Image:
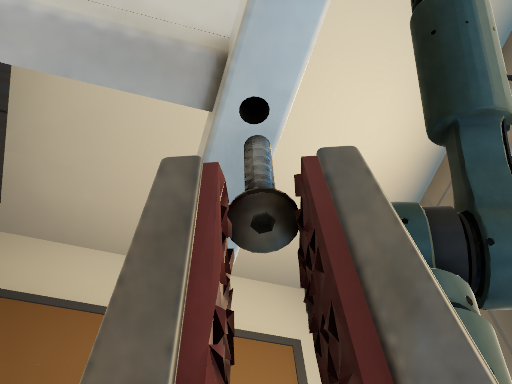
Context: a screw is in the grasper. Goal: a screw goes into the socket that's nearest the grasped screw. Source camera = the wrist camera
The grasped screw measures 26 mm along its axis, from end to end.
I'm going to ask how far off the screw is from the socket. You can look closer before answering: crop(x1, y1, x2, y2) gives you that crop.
crop(130, 0, 430, 300)
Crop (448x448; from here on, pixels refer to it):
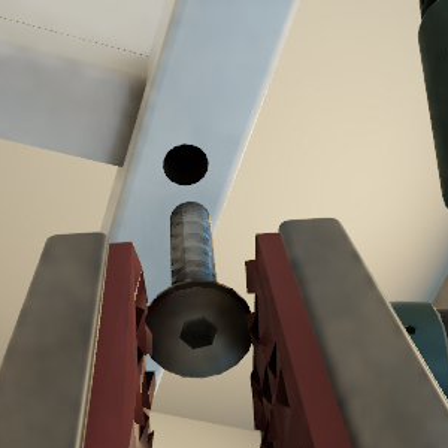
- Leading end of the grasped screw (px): (190, 218)
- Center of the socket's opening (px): (185, 165)
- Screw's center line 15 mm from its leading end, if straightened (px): (197, 290)
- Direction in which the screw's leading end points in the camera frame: [-0.03, -0.48, 0.88]
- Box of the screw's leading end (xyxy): [170, 199, 210, 236]
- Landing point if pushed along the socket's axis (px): (182, 147)
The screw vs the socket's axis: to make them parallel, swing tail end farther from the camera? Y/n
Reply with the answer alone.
Yes
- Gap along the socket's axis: 19.7 mm
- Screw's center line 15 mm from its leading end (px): (194, 277)
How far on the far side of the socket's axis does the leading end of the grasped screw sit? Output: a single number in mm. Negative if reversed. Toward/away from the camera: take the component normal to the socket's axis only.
-2.7
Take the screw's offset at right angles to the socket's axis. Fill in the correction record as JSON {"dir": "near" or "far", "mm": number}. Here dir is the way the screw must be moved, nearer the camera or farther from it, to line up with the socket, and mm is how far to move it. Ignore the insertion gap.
{"dir": "far", "mm": 2.7}
